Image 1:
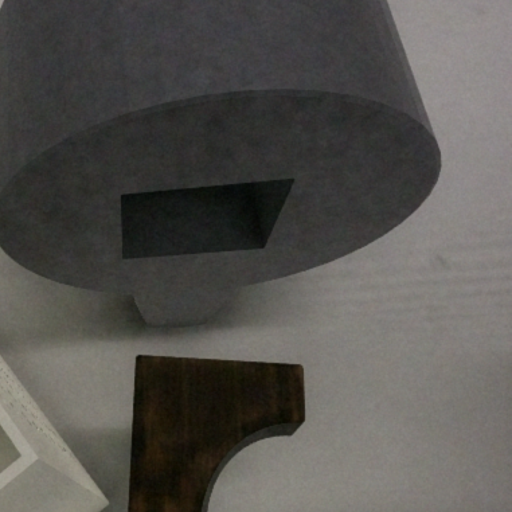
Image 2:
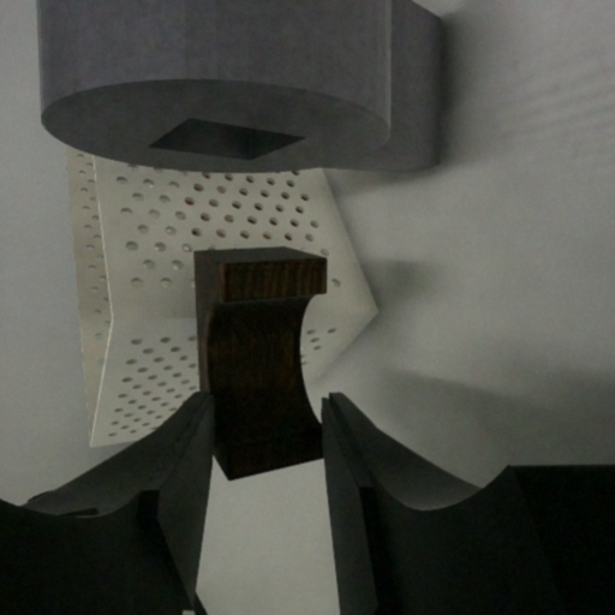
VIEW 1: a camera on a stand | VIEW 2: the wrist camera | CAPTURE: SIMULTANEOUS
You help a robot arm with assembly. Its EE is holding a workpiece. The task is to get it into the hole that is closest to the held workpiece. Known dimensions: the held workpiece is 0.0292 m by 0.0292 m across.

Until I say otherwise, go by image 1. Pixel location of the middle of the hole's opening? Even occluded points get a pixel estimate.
(198, 223)

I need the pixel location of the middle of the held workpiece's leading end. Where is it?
(217, 372)

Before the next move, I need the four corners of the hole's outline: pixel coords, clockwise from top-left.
(120, 194), (295, 178), (264, 248), (122, 259)

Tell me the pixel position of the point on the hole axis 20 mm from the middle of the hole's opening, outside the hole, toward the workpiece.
(212, 314)

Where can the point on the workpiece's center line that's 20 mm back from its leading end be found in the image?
(217, 476)

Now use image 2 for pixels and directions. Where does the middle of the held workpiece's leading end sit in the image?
(257, 253)

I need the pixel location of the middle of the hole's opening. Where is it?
(224, 142)

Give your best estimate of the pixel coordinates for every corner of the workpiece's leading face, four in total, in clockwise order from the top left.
(192, 250), (285, 246), (328, 257), (221, 263)

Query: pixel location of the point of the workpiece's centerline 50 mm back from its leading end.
(260, 419)

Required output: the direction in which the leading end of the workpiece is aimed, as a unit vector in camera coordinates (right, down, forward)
[0.01, -0.97, -0.23]

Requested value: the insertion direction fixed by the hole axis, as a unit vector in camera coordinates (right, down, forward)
[-0.01, -1.00, -0.07]

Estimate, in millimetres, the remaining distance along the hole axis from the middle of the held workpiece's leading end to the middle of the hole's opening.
29.3 mm

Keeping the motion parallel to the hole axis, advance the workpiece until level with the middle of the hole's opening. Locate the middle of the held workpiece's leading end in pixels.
(256, 146)

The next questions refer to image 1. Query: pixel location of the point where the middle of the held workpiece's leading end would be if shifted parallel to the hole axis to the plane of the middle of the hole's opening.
(198, 241)

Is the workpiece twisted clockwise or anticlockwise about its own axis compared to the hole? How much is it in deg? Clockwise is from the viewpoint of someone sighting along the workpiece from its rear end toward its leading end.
Anticlockwise, 8°

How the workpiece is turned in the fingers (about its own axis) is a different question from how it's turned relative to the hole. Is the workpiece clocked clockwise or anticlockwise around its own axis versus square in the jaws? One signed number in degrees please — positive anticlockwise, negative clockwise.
-22

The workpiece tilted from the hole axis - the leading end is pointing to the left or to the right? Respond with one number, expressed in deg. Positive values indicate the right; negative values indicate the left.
9

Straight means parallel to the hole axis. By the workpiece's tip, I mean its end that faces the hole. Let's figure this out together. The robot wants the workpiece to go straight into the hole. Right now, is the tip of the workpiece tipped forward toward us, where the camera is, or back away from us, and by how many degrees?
Forward toward us, 3 degrees.

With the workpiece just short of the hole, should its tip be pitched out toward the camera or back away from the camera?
Back away from the camera

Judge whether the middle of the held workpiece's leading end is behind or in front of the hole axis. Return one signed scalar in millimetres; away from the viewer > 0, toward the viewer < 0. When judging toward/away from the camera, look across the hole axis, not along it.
9.0

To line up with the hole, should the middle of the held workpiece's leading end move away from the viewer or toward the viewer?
Toward
